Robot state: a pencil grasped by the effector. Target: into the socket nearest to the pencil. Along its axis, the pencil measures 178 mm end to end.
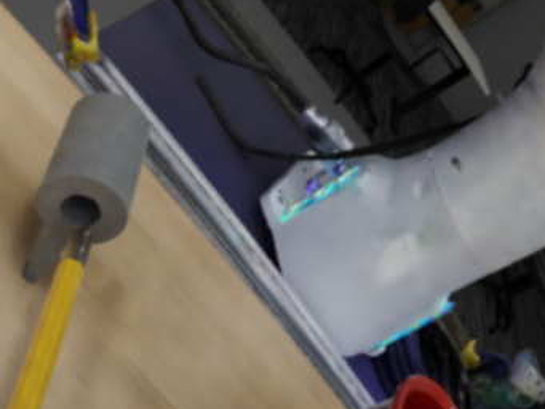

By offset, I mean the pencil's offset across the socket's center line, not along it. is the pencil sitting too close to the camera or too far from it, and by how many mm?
too far from the camera, 2 mm
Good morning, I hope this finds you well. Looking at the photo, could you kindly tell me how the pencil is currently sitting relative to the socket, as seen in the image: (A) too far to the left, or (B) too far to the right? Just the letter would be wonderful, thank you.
B
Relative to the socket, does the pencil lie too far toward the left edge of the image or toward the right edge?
It lies too far toward the right edge.
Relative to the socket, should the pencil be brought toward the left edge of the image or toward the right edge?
It should be brought toward the left edge.
